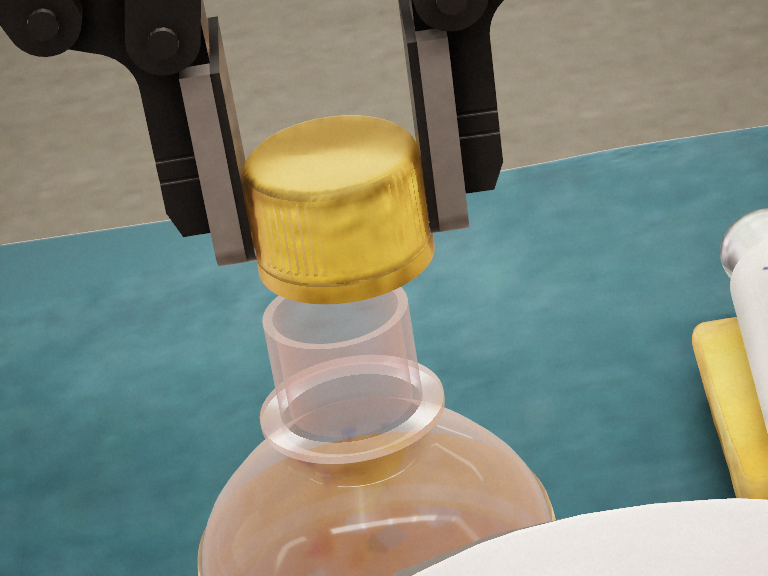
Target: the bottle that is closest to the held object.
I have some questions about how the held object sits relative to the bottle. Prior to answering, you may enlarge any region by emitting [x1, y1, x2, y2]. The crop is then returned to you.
[190, 70, 500, 380]
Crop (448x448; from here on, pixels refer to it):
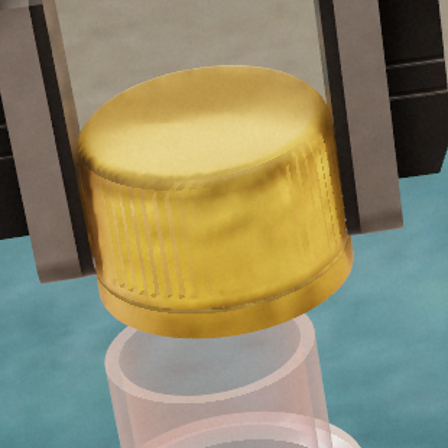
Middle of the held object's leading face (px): (226, 270)
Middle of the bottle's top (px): (209, 346)
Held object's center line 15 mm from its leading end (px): (207, 160)
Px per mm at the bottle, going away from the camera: 4.2
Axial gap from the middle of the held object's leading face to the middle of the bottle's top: 7 mm
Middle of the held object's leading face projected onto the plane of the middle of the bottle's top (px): (234, 323)
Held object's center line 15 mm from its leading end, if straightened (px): (208, 158)

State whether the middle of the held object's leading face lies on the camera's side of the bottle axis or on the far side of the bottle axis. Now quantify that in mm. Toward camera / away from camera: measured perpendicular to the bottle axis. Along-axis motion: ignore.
5 mm to the far side

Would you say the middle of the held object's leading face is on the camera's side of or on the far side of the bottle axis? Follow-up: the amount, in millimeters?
5 mm to the far side

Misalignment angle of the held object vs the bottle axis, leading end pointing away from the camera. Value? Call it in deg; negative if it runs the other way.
1
